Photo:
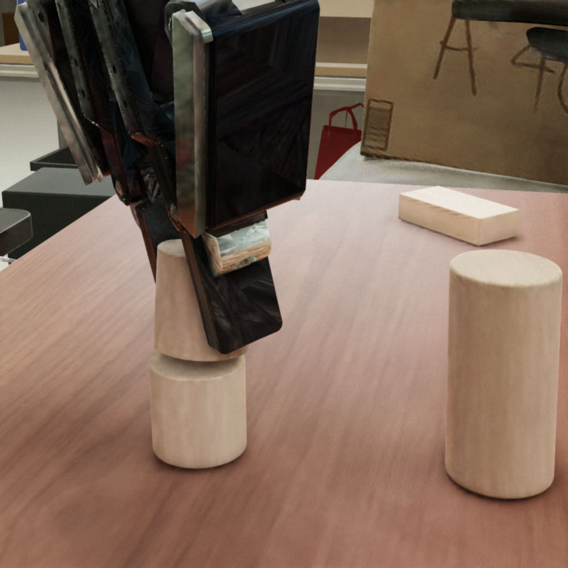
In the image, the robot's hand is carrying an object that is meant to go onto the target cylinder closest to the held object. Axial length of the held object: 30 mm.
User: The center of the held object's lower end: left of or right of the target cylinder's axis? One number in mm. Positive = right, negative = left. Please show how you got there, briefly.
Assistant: Lower end at (201, 345), target cylinder at (196, 358)
Gap along the axis ≈ 3.8 mm
Pushed straight on, it lands at (201, 357)
Its miss has a component of 4.7 px right
Scale that way ≈ 3.36 px/mm
Offset = 4.7 / 3.36 = 1.4 mm
Answer: 1.4

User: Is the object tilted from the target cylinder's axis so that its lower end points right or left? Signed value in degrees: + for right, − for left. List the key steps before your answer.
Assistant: Lower end at (201, 345)
10 mm back along its center line: (202, 313)
If it were straight, that would be at (200, 314)
The difference has a component of 2.4 px right
At about 3.4 px/mm, that's 2.4 / 3.4 = 0.7 mm
Its tail end leans asin(0.7 / 10) = 4° that way, so its lower end points left
Answer: -4

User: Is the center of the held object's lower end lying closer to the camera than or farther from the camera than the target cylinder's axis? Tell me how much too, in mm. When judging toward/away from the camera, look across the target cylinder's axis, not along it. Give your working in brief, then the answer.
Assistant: Lower end at (201, 345), target cylinder at (196, 358)
Gap along the axis ≈ 3.8 mm
Pushed straight on, it lands at (201, 357)
Its miss has a component of 1.1 px farther from the camera
Scale that way ≈ 1.38 px/mm
Offset = 1.1 / 1.38 = 0.8 mm
Answer: Farther, 0.8 mm

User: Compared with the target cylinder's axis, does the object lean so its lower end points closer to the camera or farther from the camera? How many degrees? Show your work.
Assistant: If it were straight, the object would be seen about 66° from end-on
It's seen about 72° from end-on
Its tail end leans 72 - 66 = 6° farther from the camera, so its lower end points closer to the camera
Answer: Closer, 6 degrees

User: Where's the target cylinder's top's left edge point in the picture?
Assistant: (147, 360)

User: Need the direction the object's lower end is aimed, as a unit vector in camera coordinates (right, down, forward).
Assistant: [-0.06, 0.97, 0.25]

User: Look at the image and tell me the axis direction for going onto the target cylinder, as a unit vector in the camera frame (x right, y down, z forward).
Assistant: [0.00, 0.94, 0.34]

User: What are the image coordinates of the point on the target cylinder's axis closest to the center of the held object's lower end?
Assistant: (196, 347)
